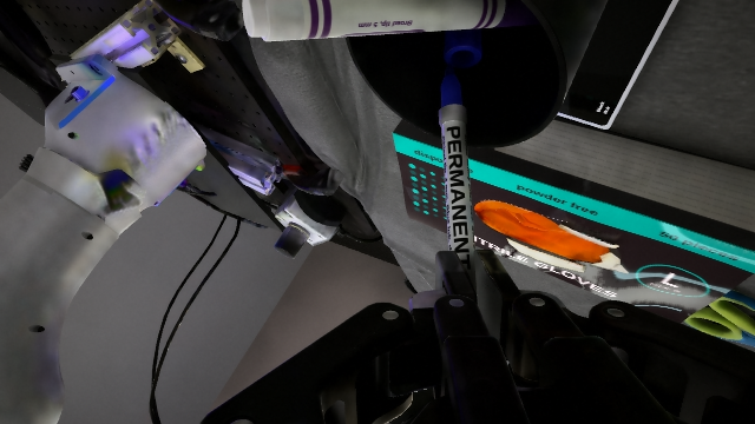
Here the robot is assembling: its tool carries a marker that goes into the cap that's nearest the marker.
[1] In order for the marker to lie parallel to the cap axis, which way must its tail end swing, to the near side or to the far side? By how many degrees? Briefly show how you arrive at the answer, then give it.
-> Leading end at (449,64)
50 mm back along its center line: (456,171)
If it were straight, that would be at (447,171)
The difference has a component of 0.2 px to the near side
At about 0.96 px/mm, that's 0.2 / 0.96 = 0.2 mm
Its tail end leans asin(0.2 / 50) = 0° that way
Answer: 0 degrees
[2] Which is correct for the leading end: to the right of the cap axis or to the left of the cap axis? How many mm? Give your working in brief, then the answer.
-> Leading end at (449,64), cap at (462,57)
Gap along the axis ≈ 1.7 mm
Pushed straight in, it lands at (449,61)
Its miss has a component of 13.6 px left
Scale that way ≈ 2.36 px/mm
Offset = 13.6 / 2.36 = 5.8 mm
Answer: left, 5.8 mm
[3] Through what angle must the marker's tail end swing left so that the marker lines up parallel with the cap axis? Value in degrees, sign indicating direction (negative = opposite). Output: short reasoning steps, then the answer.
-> Leading end at (449,64)
50 mm back along its center line: (456,171)
If it were straight, that would be at (447,171)
The difference has a component of 9.4 px right
At about 2.54 px/mm, that's 9.4 / 2.54 = 3.7 mm
Its tail end leans asin(3.7 / 50) = 4° that way, so its leading end points left
Answer: 4
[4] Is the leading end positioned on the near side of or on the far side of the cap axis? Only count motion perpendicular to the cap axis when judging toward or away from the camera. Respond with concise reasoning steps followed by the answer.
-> Leading end at (449,64), cap at (462,57)
Gap along the axis ≈ 1.7 mm
Pushed straight in, it lands at (449,61)
Its miss has a component of 2.9 px to the far side
Scale that way ≈ 1.43 px/mm
Offset = 2.9 / 1.43 = 2.0 mm
Answer: far side
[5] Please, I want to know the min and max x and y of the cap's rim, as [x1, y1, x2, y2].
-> [451, 50, 474, 64]
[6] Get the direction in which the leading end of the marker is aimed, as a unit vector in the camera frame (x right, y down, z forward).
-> [-0.01, -0.95, 0.31]
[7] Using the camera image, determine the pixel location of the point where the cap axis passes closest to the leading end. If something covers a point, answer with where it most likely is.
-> (462,61)
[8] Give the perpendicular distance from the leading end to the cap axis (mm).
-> 6.1 mm
